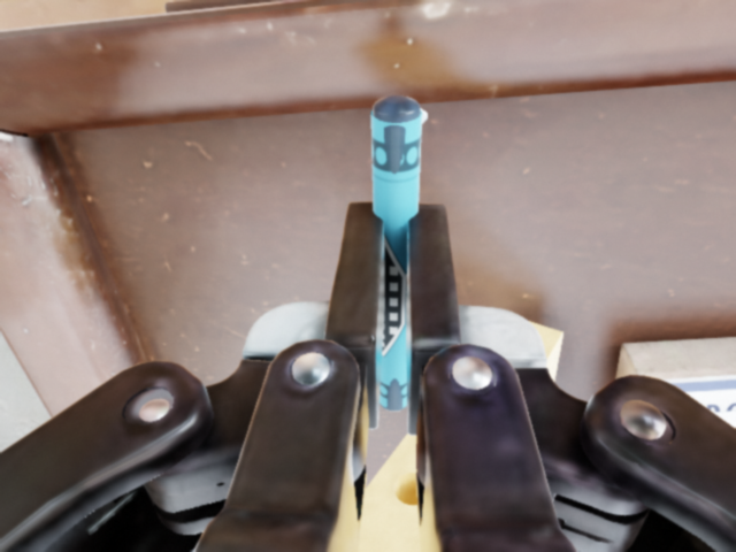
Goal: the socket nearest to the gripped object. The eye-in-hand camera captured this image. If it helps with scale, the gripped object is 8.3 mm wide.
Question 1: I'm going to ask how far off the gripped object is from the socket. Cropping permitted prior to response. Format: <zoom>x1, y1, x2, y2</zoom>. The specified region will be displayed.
<zoom>260, 242, 570, 552</zoom>
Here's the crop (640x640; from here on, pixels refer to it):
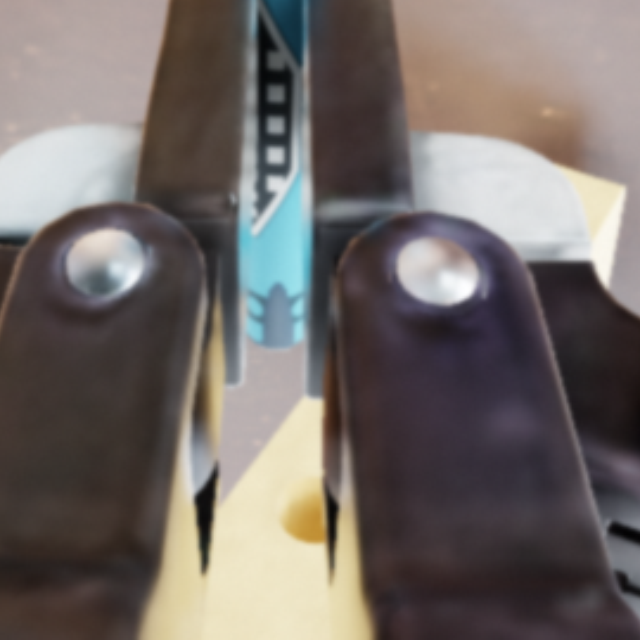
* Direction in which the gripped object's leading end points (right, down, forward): [0.02, 0.78, 0.63]
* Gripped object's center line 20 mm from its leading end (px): (277, 216)
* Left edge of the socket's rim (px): (276, 509)
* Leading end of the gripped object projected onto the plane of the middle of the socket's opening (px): (281, 487)
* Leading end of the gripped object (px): (276, 332)
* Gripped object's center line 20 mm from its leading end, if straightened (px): (272, 202)

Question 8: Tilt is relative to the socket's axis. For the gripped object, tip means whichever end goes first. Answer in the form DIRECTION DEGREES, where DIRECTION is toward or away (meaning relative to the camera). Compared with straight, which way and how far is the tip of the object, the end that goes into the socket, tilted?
away 6.1

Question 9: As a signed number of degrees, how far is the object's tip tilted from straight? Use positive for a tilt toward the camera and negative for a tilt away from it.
-6.1°
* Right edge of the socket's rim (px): (353, 509)
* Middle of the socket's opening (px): (314, 509)

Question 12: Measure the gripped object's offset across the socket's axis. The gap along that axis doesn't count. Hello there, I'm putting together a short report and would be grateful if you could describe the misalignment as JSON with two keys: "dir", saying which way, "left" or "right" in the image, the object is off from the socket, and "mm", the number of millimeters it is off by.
{"dir": "left", "mm": 4}

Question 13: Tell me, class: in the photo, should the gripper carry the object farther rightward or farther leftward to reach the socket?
It should carry it farther rightward.

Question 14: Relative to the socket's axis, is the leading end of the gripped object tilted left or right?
Left

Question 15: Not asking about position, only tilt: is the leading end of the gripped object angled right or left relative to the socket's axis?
Left

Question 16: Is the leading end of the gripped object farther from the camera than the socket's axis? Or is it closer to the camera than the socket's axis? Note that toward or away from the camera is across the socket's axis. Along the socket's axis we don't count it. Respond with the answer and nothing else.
Farther

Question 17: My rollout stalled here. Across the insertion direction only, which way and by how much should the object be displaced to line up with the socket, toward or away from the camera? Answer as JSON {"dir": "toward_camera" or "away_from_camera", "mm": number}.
{"dir": "toward_camera", "mm": 3}
